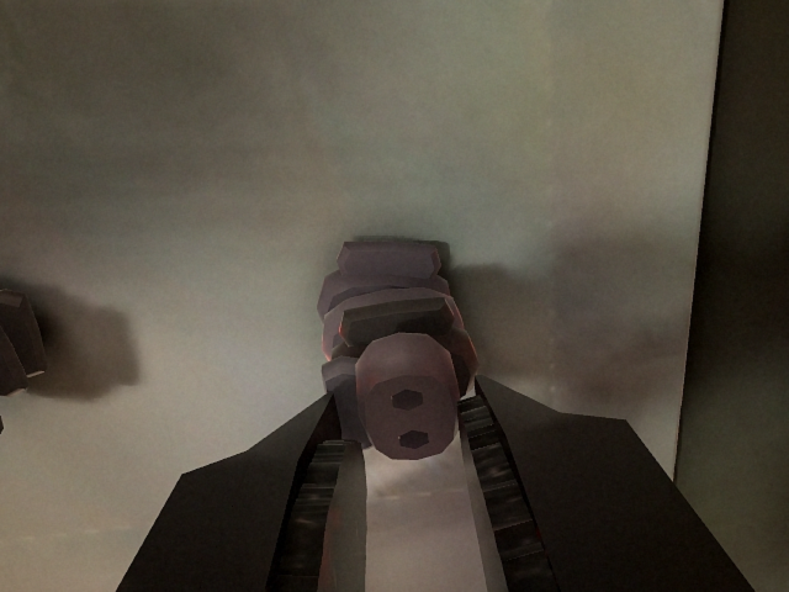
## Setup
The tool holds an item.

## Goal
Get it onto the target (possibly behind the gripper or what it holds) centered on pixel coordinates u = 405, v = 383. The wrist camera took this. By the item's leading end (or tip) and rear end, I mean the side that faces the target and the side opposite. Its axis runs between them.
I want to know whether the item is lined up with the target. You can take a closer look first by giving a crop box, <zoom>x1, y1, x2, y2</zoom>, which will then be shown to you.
<zoom>280, 200, 520, 440</zoom>
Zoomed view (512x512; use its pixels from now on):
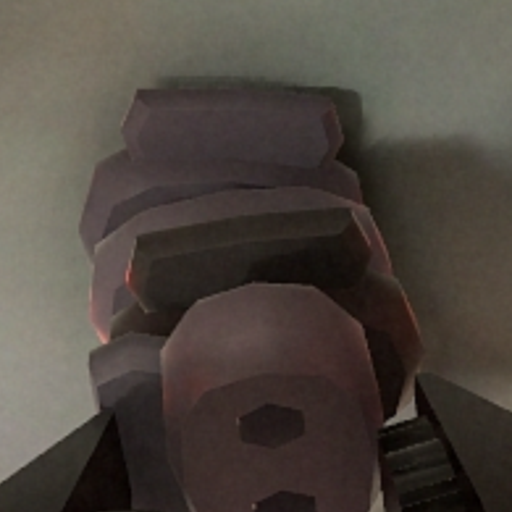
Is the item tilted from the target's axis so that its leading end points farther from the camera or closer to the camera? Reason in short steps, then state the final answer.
If it were straight, the item would be seen about 38° from end-on
It's seen about 51° from end-on
Its rear end leans 51 - 38 = 13° farther from the camera, so its leading end points closer to the camera
Answer: closer
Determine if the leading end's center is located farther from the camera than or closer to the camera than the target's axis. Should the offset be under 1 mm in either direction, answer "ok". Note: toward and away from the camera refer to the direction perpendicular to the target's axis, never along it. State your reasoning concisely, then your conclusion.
Leading end at [269, 380], target at [267, 391]
Gap along the axis ≈ 2.6 mm
Pushed straight on, it lands at [266, 356]
Its miss has a component of 34.2 px closer to the camera
Scale that way ≈ 11.67 px/mm
Offset = 34.2 / 11.67 = 2.9 mm
Answer: closer
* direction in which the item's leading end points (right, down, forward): [-0.07, -0.70, 0.71]
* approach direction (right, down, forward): [-0.06, -0.53, 0.85]
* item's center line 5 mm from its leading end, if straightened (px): [275, 429]
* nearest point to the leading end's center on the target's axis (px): [269, 415]
